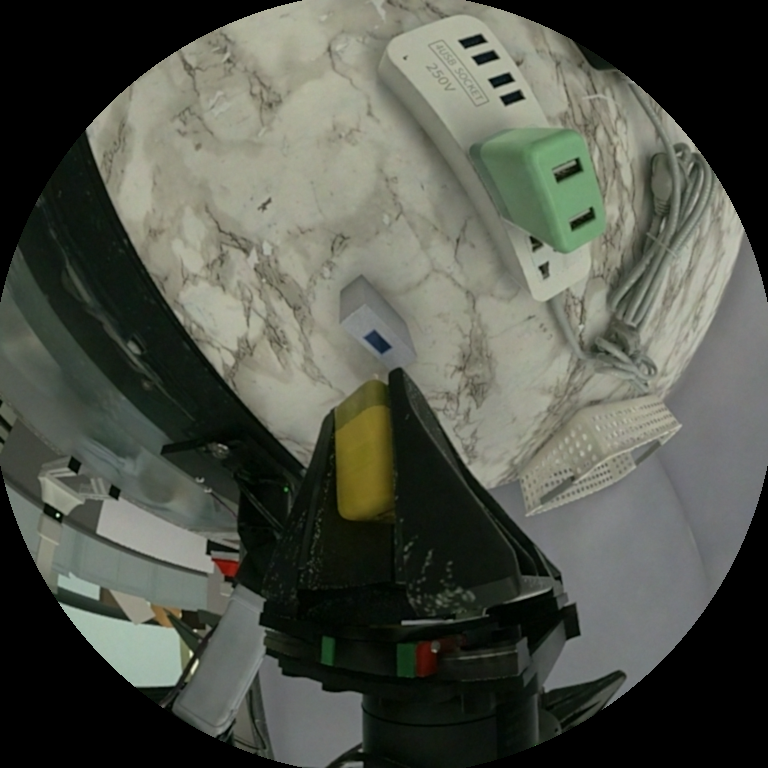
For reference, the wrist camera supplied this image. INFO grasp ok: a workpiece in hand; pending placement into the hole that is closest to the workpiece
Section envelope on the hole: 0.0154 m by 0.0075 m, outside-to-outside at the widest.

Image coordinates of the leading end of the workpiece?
(383, 381)
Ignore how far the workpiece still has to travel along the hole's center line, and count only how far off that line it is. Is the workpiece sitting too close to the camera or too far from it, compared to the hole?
Too far
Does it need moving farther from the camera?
No.
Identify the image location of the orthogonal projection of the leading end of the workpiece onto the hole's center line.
(384, 378)
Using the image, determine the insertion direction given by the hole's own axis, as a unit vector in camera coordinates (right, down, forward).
[-0.12, -0.72, 0.68]
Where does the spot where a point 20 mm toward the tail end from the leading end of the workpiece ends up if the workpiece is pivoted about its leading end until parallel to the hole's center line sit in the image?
(388, 416)
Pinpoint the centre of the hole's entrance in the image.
(378, 342)
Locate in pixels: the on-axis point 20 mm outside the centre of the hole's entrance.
(382, 368)
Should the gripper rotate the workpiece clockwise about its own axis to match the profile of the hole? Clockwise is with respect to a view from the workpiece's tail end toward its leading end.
yes
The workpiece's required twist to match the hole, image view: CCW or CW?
CW
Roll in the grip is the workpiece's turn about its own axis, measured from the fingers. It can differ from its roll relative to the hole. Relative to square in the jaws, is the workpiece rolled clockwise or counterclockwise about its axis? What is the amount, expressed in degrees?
counterclockwise, 9°
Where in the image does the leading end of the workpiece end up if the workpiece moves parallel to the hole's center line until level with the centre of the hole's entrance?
(377, 345)
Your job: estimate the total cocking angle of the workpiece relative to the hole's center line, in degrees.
1°
